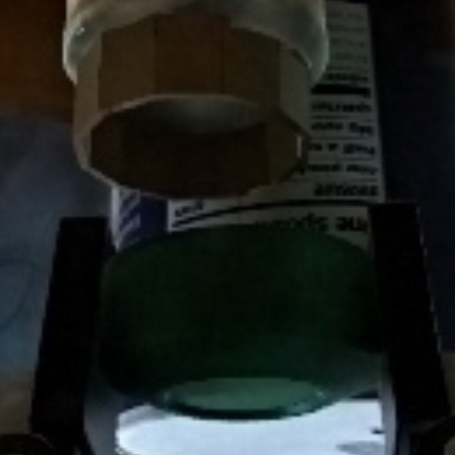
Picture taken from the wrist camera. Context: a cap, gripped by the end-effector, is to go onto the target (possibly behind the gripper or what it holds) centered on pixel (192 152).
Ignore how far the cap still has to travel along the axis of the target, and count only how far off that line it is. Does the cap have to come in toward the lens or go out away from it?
in
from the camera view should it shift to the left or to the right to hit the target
to the left
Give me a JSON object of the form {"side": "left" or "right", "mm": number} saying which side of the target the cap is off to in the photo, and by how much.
{"side": "right", "mm": 7.1}
